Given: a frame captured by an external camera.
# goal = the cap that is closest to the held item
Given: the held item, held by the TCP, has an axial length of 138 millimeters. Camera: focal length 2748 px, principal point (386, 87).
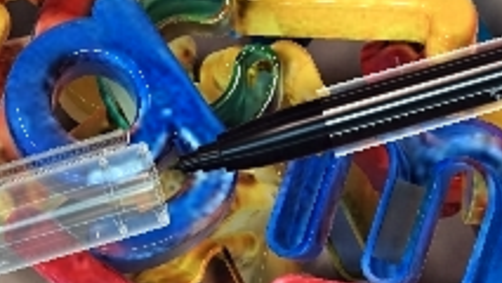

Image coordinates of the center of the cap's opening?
(156, 183)
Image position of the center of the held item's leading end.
(164, 170)
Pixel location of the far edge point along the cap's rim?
(159, 182)
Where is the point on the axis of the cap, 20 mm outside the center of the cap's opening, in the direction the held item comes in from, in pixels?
(318, 134)
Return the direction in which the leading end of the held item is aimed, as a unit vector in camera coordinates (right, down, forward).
[-0.96, 0.28, -0.03]
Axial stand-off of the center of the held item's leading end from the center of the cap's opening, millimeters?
2 mm
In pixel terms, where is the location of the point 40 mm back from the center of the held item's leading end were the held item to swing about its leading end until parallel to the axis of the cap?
(490, 73)
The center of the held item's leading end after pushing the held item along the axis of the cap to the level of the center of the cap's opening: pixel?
(151, 174)
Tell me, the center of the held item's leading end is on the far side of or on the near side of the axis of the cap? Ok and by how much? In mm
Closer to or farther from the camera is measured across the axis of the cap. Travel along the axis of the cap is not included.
Unclear from this view: probably between 18 mm to the near side and 2 mm to the near side. I'd look again from closer, or from another side.
